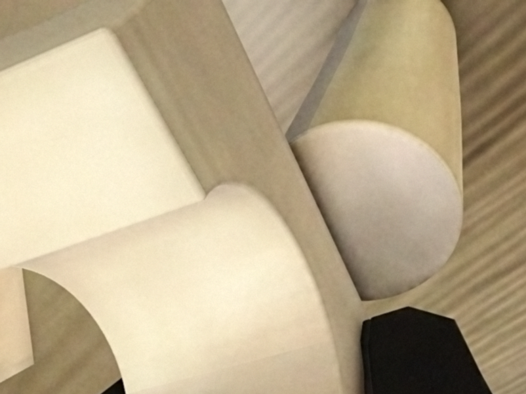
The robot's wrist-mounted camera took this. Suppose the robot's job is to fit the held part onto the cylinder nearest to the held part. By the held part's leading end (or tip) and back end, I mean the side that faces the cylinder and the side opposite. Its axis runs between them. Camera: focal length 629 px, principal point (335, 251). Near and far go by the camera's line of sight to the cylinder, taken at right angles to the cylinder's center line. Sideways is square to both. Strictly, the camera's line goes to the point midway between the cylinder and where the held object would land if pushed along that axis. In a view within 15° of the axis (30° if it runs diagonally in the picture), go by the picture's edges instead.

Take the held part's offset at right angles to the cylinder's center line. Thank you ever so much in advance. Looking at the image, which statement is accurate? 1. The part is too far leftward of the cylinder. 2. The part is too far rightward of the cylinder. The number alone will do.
1
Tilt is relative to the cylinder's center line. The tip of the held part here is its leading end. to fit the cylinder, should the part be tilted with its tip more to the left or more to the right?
right
